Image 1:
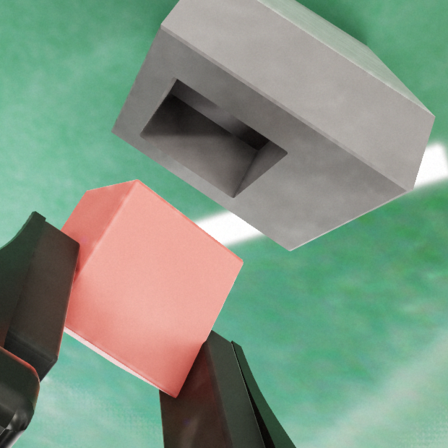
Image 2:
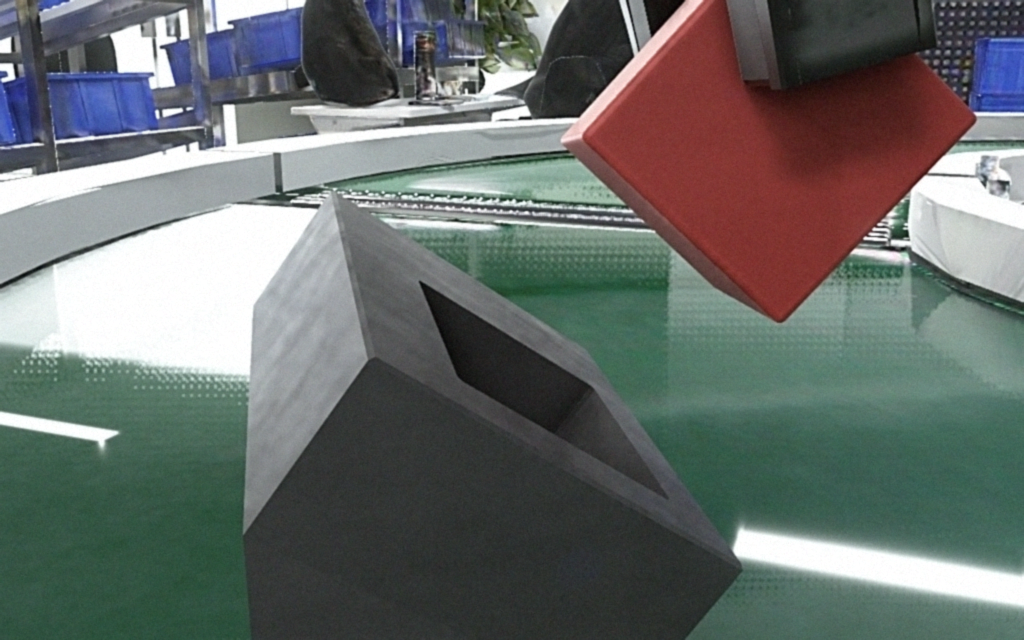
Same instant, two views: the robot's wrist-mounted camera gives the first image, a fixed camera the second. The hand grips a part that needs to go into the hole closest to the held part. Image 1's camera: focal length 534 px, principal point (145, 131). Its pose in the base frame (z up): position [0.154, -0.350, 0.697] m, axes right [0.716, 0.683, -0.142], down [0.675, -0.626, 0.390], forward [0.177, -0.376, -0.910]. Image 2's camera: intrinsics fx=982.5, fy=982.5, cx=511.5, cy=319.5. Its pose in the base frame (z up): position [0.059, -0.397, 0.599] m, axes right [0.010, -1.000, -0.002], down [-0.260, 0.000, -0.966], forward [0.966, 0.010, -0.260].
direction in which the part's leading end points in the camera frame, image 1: [0.49, -0.78, 0.39]
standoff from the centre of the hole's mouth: 29.1 mm
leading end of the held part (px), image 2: (657, 224)
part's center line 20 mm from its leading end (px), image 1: (121, 289)
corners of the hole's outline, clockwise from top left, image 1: (173, 76), (289, 152), (233, 198), (138, 135)
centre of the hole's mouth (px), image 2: (536, 383)
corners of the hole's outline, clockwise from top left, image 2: (417, 279), (593, 386), (672, 502), (458, 379)
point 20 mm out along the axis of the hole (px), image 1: (174, 195)

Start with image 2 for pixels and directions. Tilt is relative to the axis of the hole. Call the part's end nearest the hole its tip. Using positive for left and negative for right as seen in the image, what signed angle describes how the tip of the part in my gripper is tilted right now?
6°

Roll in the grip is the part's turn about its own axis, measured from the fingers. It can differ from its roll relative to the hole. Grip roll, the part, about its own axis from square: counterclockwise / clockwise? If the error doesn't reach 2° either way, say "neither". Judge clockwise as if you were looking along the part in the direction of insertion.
clockwise
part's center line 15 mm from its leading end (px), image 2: (731, 145)

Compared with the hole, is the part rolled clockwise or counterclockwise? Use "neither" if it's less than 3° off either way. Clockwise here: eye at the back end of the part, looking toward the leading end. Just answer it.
clockwise

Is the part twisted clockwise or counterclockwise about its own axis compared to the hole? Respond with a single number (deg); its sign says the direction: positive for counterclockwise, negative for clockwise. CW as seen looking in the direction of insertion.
-17
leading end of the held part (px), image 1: (159, 222)

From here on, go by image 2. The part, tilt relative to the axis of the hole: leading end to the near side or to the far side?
near side

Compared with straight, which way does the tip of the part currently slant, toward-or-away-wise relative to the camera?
Toward the camera
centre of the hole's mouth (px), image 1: (206, 143)
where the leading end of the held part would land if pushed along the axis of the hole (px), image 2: (537, 383)
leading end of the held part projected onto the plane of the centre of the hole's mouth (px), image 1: (206, 144)
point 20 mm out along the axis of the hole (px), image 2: (618, 275)
